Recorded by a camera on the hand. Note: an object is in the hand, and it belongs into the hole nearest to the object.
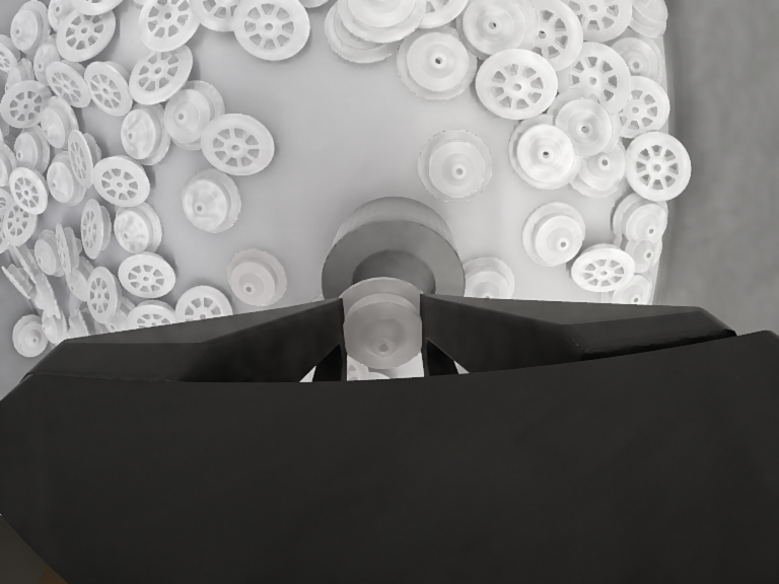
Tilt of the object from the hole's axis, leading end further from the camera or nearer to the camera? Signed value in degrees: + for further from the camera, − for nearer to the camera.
1
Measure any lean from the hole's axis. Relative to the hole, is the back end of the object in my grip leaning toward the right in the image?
Yes
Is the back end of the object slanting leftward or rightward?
It slants rightward.
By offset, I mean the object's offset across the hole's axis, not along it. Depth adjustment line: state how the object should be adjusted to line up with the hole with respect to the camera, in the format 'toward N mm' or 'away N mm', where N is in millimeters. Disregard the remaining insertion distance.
away 5.9 mm
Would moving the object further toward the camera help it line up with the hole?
No
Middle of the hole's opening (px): (392,288)
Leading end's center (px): (382,322)
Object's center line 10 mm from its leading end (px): (383,344)
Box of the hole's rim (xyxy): [350, 249, 435, 324]
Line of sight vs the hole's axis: 29°
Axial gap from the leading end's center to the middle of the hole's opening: 30.1 mm
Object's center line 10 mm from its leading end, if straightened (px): (381,344)
